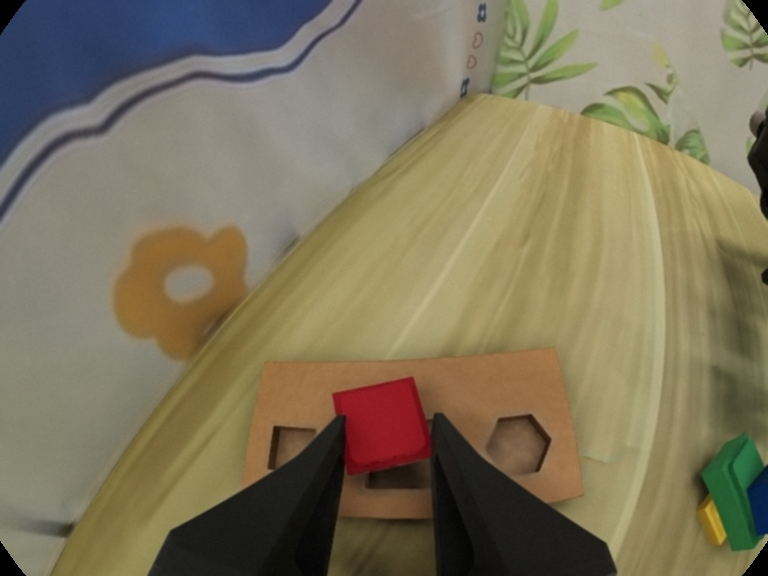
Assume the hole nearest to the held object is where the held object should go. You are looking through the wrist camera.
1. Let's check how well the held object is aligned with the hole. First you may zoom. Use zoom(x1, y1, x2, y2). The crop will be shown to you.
zoom(330, 350, 500, 520)
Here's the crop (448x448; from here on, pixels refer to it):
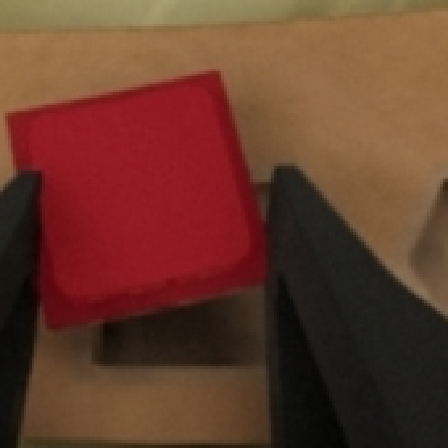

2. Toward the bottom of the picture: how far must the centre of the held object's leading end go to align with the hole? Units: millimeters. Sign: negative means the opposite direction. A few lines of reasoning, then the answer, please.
Leading end at [137, 208], hole at [190, 274]
Gap along the axis ≈ 26.1 mm
Pushed straight in, it lands at [158, 242]
Its miss has a component of 32.3 px toward the top of the picture
Scale that way ≈ 5.42 px/mm
Offset = 32.3 / 5.42 = 6.0 mm
Answer: 6.0

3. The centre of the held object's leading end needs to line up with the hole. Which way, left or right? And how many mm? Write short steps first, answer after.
Leading end at [137, 208], hole at [190, 274]
Gap along the axis ≈ 26.1 mm
Pushed straight in, it lands at [158, 242]
Its miss has a component of 32.1 px left
Scale that way ≈ 5.73 px/mm
Offset = 32.1 / 5.73 = 5.6 mm
Answer: 5.6 mm right

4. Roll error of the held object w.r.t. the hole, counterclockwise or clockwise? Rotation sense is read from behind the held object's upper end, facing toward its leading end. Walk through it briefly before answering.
Across its leading end, its midline runs from [32, 229] to [241, 184]
Matched to the hole, that would run from [30, 204] to [245, 208]
So it's rolled about 14° counterclockwise
Answer: counterclockwise

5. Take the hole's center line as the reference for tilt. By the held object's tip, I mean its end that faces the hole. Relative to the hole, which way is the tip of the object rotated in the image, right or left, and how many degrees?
Left, 7 degrees

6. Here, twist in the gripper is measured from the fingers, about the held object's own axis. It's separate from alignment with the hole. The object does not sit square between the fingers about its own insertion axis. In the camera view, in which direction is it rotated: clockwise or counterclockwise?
Counterclockwise

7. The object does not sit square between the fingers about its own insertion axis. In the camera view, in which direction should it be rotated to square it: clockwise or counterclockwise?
Clockwise

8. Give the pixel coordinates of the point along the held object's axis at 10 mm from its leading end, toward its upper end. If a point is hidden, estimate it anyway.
[137, 195]

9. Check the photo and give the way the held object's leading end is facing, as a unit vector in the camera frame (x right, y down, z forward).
[0.00, 0.59, 0.81]
